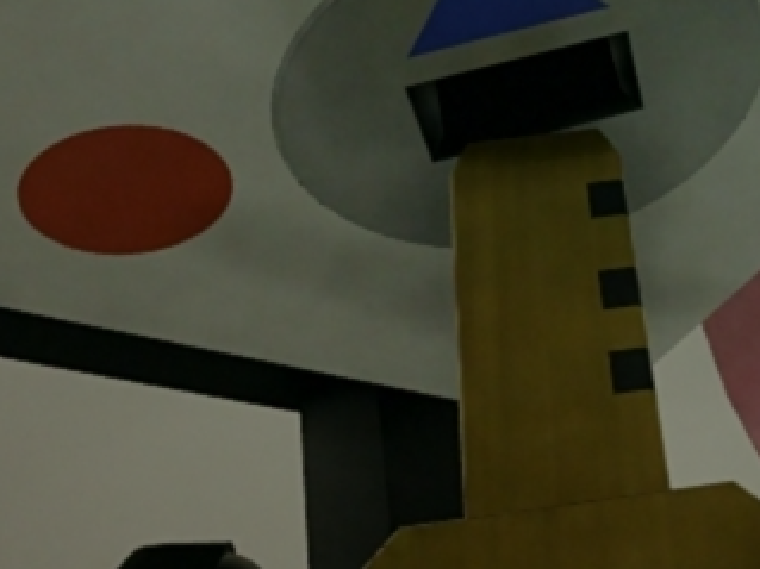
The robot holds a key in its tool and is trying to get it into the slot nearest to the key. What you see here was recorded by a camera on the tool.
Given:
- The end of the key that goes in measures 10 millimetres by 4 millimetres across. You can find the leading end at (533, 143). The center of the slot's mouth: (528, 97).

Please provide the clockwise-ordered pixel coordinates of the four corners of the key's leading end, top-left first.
(456, 136), (606, 118), (608, 150), (461, 168)
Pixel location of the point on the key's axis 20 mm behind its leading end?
(563, 449)
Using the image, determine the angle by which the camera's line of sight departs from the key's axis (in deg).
50°
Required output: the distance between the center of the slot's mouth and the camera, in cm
9.3 cm
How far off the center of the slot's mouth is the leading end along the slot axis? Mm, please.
1.4 mm
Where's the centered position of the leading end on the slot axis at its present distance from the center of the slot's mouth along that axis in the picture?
(531, 116)
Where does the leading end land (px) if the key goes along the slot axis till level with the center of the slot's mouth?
(529, 125)
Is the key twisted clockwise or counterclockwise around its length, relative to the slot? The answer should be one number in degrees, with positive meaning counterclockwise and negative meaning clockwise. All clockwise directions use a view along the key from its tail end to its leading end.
-6
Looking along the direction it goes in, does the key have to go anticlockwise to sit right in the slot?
Yes
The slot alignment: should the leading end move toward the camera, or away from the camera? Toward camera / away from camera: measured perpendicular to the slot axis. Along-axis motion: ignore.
toward
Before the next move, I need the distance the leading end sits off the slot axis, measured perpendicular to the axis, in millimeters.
2.6 mm
